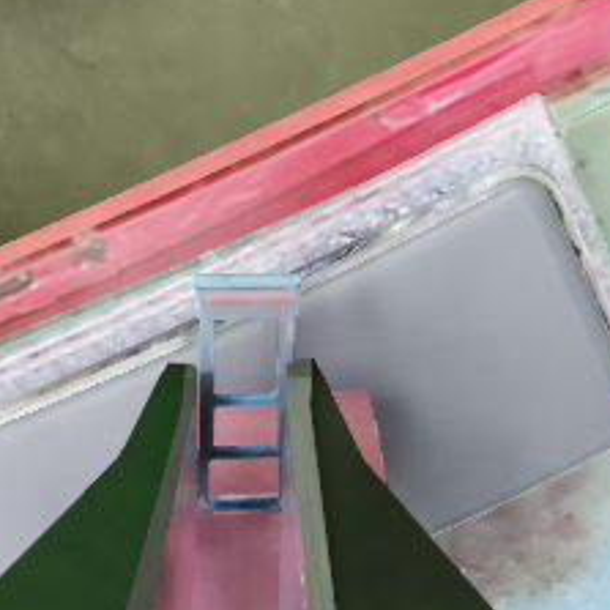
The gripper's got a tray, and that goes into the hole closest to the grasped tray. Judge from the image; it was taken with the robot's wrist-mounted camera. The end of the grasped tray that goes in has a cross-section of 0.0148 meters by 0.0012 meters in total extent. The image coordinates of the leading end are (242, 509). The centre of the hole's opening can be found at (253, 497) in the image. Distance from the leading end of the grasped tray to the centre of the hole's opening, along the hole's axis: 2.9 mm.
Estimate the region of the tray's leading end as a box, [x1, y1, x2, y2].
[199, 507, 284, 511]
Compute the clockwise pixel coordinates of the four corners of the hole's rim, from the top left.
(208, 495), (298, 492), (298, 499), (207, 501)
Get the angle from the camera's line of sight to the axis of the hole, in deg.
55°
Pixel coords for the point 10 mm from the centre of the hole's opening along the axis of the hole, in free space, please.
(250, 450)
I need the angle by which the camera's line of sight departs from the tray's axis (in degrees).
57°
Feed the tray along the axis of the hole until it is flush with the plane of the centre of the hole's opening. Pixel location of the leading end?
(242, 522)
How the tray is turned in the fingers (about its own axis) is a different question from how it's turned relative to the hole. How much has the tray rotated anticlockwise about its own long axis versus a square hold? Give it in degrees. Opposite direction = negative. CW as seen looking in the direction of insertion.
2
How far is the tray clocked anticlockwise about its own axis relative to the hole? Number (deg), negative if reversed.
3
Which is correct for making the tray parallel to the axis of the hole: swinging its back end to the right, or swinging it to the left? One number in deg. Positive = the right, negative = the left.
-4
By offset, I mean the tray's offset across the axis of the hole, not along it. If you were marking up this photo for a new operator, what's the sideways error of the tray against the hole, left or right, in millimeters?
Left, 2.0 mm
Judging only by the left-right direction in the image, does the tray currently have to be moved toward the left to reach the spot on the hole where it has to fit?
No
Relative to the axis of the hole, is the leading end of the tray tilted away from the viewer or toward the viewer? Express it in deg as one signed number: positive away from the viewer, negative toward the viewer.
-3
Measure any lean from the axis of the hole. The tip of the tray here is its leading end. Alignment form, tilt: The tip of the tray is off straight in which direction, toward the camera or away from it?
The tip is off straight by 3° toward the camera.
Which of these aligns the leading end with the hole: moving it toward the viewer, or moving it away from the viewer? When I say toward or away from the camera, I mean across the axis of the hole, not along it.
away
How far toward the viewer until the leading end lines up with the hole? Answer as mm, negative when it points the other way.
-7.4
